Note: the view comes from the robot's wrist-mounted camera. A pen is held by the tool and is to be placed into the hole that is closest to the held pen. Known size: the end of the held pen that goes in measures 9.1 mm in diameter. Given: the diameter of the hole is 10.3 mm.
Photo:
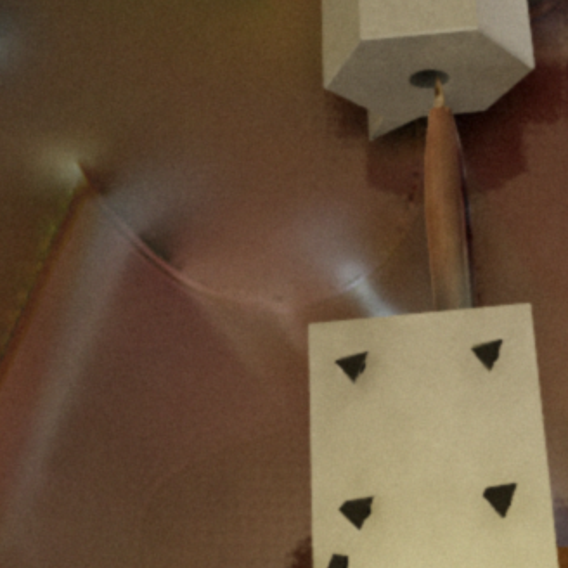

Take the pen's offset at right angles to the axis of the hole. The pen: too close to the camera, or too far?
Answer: Too close

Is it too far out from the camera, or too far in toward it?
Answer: Too far in toward the camera, 6.3 mm.

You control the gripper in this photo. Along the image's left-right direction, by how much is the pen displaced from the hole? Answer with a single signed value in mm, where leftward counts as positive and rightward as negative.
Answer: -2.1 mm

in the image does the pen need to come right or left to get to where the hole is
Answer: left

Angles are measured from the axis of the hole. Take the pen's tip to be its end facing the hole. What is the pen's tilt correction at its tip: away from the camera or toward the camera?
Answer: The tip needs 4° away from the camera.
